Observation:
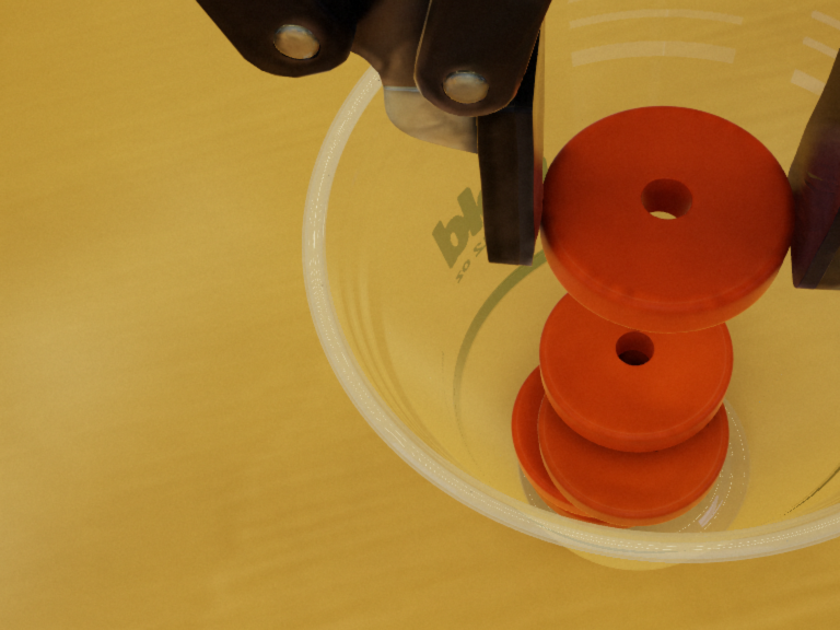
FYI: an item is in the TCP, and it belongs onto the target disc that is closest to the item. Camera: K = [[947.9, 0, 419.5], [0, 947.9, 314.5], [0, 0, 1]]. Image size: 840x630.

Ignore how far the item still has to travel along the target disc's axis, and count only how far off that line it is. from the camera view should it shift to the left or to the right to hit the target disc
to the left
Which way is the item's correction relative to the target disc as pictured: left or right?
Left
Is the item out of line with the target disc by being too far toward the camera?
No
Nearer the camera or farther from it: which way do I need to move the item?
Nearer the camera.
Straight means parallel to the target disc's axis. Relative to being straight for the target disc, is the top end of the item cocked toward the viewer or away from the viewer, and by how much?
Away from the viewer, 2°
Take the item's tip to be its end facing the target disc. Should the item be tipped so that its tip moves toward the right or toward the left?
Its tip should move toward the right.
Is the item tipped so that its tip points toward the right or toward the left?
Its tip points toward the left.
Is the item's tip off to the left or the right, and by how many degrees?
The left, 3°
